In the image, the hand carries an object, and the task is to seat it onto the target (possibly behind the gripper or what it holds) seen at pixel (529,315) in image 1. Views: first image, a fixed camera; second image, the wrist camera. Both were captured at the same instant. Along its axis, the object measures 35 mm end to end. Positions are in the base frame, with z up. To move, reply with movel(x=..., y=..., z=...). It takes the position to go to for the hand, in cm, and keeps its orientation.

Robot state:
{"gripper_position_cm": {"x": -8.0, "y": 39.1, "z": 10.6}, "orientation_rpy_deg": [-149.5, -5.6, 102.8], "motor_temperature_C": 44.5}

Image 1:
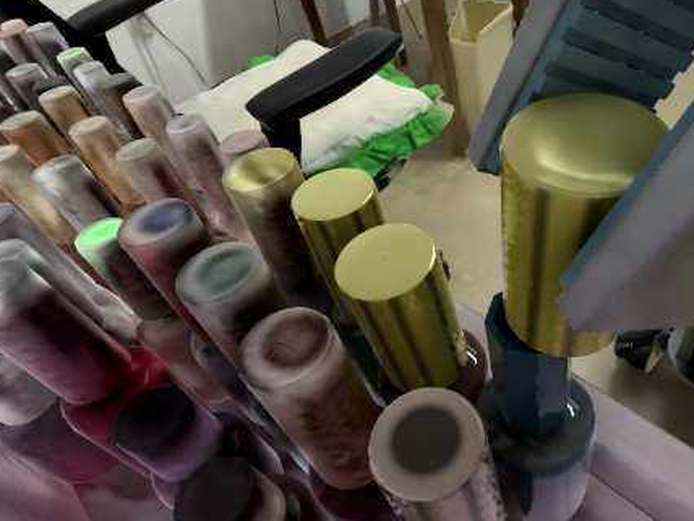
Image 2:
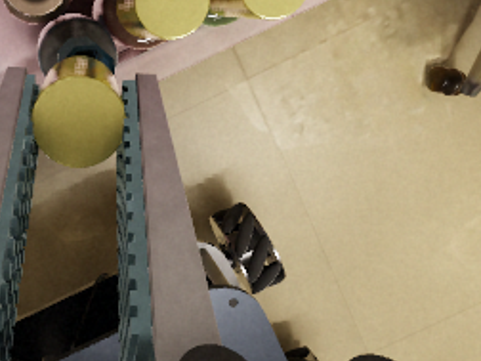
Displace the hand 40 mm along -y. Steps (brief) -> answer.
Now at {"x": -8.0, "y": 39.1, "z": 10.6}
Move by {"x": 0.0, "y": -4.0, "z": 0.0}
x: -8.0 + 0.0 = -8.0
y: 39.1 - 4.0 = 35.1
z: 10.6 + 0.0 = 10.6
=> movel(x=-8.0, y=35.1, z=10.6)

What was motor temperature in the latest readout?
44.5 C

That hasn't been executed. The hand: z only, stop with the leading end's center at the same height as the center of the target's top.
movel(x=-8.0, y=39.1, z=10.3)
